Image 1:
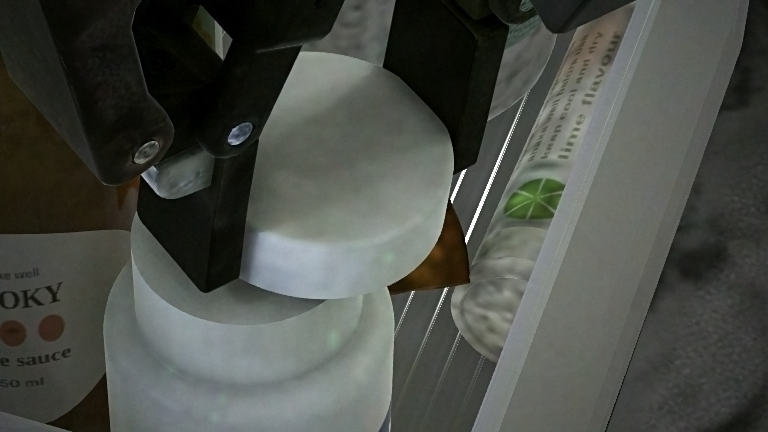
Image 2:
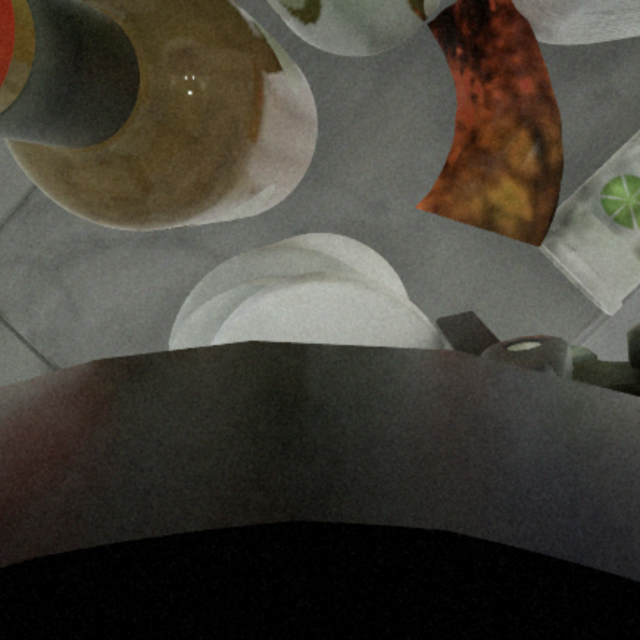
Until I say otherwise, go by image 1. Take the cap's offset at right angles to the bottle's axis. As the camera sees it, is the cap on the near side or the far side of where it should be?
the far side
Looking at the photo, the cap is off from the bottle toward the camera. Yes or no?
No
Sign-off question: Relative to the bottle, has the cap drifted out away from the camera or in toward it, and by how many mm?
Out away from the camera, 4.8 mm
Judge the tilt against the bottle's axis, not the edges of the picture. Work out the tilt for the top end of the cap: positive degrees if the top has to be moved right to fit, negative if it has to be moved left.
-5.8°
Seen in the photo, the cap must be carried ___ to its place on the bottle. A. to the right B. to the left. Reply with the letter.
B
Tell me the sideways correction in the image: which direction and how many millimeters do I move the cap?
Left, 11.3 mm
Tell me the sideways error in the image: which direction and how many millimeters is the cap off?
Right, 11.3 mm
